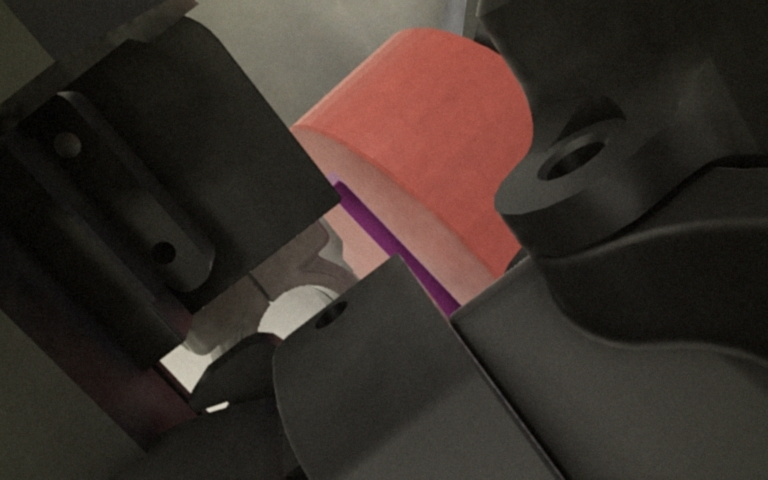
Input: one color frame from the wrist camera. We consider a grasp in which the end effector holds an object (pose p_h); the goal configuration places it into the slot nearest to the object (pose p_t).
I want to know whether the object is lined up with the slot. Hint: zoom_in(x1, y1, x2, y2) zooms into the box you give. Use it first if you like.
zoom_in(170, 60, 550, 440)
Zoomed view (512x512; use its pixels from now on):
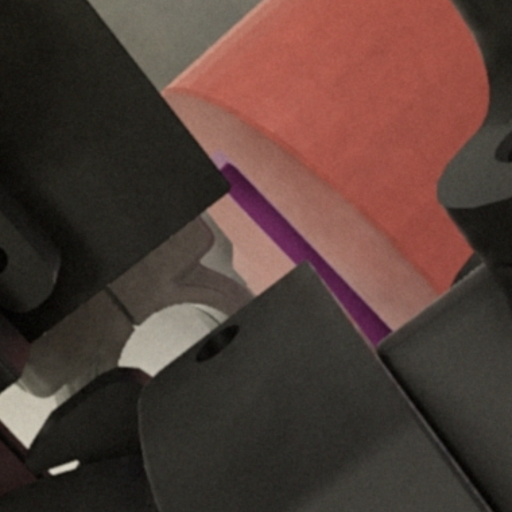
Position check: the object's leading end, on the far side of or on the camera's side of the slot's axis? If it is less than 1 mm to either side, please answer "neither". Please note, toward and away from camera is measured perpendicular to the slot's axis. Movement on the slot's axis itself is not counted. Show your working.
Leading end at (254, 297), slot at (322, 275)
Gap along the axis ≈ 12.2 mm
Pushed straight in, it lands at (303, 248)
Its miss has a component of 6.2 px towards the camera
Scale that way ≈ 1.33 px/mm
Offset = 6.2 / 1.33 = 4.7 mm
Answer: Camera's side
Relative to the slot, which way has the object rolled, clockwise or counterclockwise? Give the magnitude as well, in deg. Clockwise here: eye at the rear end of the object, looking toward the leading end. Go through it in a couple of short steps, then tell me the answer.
Across its leading end, its midline runs from (170, 188) to (331, 396)
Matched to the slot, that would run from (160, 194) to (347, 397)
So it's rolled about 14° clockwise
Answer: 14° clockwise
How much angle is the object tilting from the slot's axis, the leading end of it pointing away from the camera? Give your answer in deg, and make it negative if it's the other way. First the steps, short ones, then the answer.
Leading end at (254, 297)
10 mm back along its center line: (214, 336)
If it were straight, that would be at (213, 338)
The difference has a component of 1.1 px towards the camera
At about 0.64 px/mm, that's 1.1 / 0.64 = 1.7 mm
Its rear end leans asin(1.7 / 10) = 10° that way, so its leading end points away from the camera
Answer: 10
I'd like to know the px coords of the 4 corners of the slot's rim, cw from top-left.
(228, 159), (440, 381), (403, 377), (212, 178)
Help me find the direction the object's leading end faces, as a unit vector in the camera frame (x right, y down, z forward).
[0.66, -0.64, 0.39]
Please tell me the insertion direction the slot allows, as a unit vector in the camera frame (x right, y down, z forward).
[0.69, -0.69, 0.23]
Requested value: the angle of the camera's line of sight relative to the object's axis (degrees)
71
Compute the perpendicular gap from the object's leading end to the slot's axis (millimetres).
7.4
